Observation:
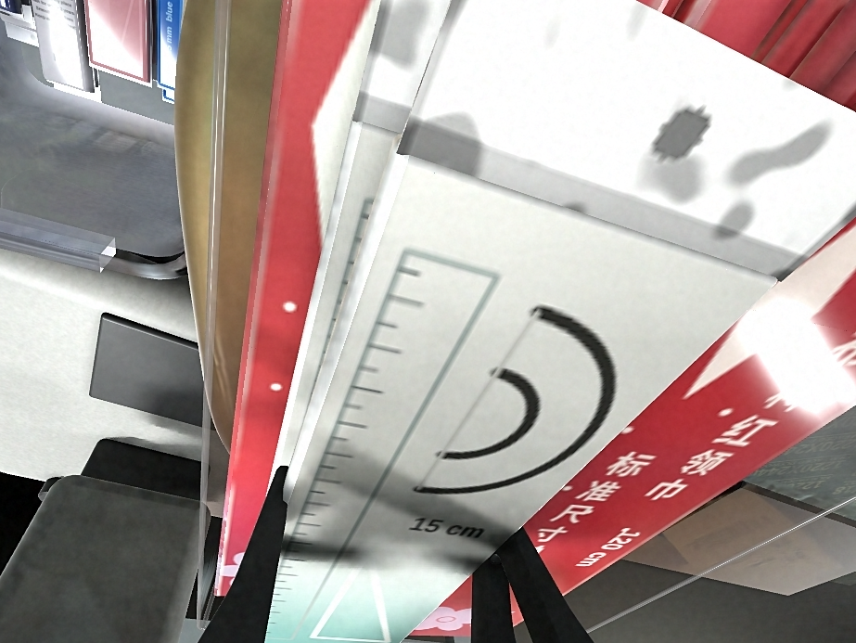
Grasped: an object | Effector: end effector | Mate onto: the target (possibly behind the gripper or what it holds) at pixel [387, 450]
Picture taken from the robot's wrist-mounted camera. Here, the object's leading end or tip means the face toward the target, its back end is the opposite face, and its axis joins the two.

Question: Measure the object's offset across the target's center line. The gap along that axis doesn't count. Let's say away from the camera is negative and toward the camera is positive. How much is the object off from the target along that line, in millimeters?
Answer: -8.2 mm

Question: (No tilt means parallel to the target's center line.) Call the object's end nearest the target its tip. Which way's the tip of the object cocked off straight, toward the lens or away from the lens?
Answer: Away

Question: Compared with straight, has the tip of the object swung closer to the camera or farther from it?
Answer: farther

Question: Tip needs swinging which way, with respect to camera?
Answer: Toward the camera.

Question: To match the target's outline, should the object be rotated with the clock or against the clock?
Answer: against
